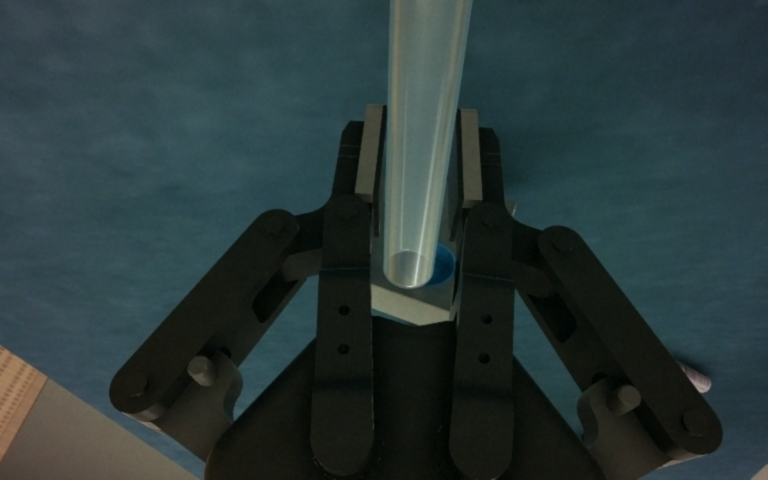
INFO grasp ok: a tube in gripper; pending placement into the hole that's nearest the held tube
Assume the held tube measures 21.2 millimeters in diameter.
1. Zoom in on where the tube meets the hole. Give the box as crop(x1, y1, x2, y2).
crop(290, 80, 560, 350)
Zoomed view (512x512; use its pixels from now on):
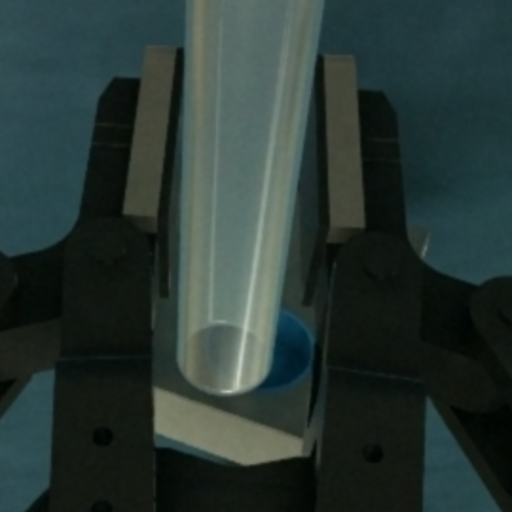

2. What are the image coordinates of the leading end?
(224, 358)

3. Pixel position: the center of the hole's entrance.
(259, 346)

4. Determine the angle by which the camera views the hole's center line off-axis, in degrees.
39°

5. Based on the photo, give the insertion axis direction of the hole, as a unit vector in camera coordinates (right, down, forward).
[-0.02, 0.66, 0.75]

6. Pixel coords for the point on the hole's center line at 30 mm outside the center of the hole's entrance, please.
(271, 258)

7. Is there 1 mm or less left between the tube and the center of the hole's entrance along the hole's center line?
no

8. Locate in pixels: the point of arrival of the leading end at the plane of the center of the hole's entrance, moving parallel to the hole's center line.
(222, 385)

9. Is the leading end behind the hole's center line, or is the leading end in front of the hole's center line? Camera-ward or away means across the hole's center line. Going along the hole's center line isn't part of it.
in front

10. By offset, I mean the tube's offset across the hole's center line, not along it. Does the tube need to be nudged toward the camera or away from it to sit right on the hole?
Away from it
